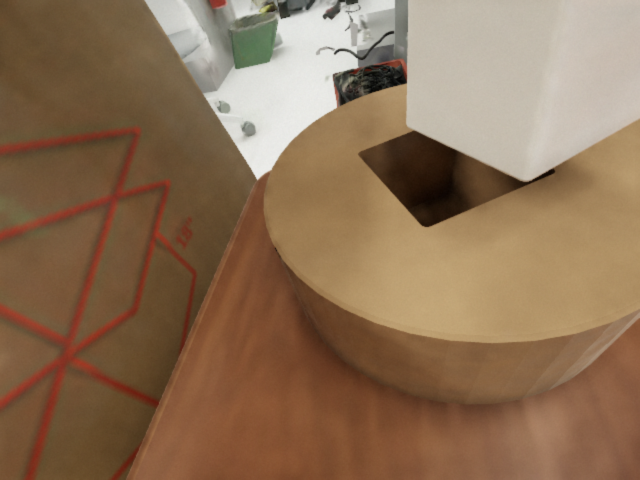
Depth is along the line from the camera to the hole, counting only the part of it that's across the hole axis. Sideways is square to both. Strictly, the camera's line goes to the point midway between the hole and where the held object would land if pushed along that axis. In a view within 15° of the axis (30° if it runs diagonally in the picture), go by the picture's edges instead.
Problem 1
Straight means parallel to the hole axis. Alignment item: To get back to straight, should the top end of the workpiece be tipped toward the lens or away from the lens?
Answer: The top end should be tipped 3° toward the lens.
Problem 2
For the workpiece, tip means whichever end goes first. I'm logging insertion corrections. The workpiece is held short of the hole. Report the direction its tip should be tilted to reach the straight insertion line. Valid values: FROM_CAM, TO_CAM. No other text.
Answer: FROM_CAM
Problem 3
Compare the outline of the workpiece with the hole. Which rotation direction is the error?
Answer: Counterclockwise
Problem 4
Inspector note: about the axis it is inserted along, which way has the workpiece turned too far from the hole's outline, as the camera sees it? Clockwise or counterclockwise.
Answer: counterclockwise
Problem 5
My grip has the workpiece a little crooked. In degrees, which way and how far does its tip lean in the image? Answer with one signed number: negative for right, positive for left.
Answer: -3°
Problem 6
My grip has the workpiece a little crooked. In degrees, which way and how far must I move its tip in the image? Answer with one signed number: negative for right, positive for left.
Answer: 3°
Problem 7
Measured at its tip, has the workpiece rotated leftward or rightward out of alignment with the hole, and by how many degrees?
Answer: Rightward, 3°
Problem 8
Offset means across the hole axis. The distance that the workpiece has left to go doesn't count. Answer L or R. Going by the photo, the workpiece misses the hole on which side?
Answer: R
